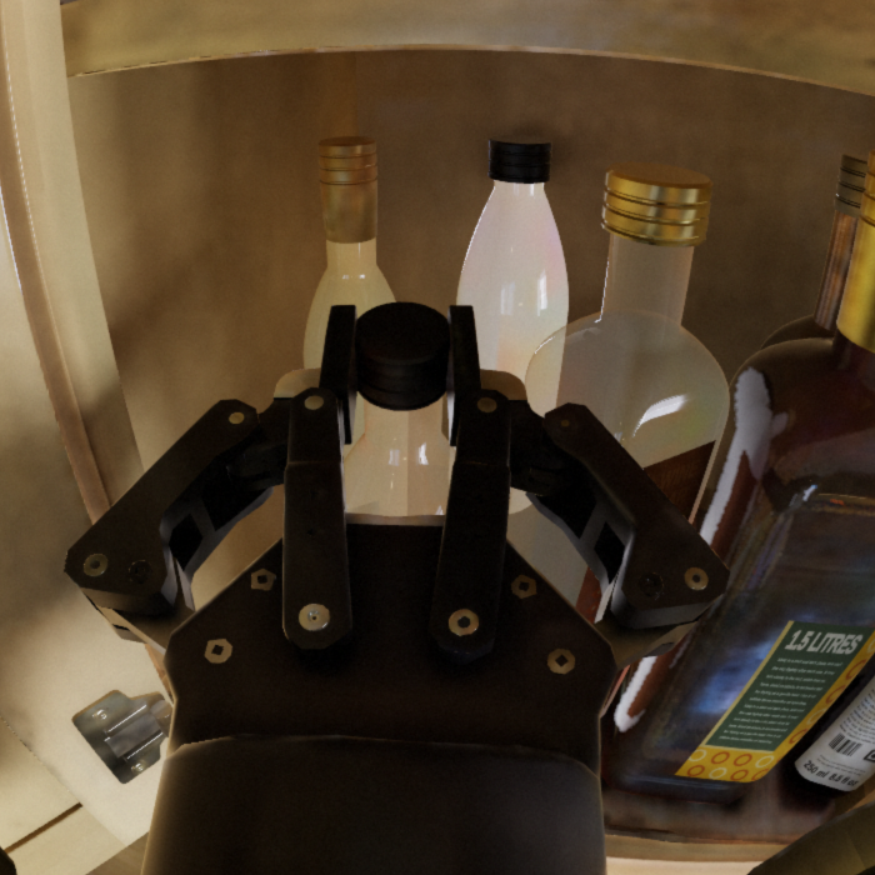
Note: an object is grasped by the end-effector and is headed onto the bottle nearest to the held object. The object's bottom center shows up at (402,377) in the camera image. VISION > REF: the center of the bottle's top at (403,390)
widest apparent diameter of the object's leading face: 96 px
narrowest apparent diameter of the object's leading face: 64 px
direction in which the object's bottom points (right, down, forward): [0.05, 0.81, 0.59]
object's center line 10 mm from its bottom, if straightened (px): (402,349)
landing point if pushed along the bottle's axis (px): (402,391)

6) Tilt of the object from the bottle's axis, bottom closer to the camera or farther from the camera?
farther

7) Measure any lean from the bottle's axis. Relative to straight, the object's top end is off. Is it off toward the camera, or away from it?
toward
